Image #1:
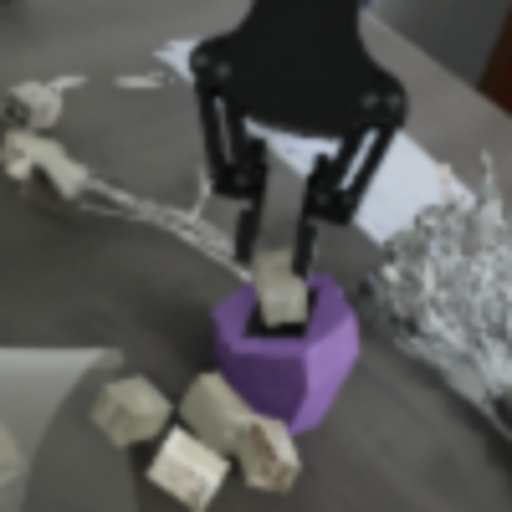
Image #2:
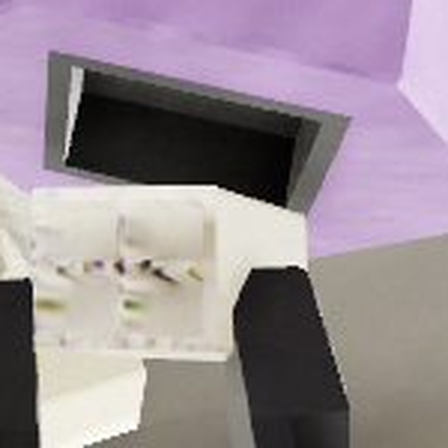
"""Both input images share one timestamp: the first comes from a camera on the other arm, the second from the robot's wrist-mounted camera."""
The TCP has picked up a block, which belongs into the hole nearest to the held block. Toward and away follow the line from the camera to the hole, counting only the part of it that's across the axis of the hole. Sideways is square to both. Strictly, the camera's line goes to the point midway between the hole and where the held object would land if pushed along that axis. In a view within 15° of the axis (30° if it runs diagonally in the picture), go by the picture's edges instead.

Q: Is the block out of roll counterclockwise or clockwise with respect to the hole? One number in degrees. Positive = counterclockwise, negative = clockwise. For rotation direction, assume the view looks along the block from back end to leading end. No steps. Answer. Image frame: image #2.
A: +25

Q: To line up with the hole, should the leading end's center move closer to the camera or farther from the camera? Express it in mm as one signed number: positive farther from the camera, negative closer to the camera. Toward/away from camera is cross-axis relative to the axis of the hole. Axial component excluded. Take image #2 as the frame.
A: +1

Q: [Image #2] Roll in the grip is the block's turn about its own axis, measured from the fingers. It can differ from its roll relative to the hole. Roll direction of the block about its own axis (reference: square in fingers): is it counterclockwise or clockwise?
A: counterclockwise

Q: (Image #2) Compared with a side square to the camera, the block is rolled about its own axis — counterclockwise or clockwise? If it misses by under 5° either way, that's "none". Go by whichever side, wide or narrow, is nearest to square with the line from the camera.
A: counterclockwise

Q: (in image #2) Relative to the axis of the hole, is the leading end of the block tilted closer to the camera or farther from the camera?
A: closer

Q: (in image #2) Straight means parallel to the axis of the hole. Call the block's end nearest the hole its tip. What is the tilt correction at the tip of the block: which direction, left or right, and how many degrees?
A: Right, 11°
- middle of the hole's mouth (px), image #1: [281, 312]
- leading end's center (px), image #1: [280, 299]
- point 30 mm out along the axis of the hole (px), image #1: [270, 244]
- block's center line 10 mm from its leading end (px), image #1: [279, 280]
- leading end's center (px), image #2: [173, 201]
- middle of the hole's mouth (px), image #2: [183, 145]
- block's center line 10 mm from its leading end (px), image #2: [173, 313]
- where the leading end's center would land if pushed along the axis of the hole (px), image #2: [184, 143]
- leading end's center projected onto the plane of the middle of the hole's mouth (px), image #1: [282, 311]
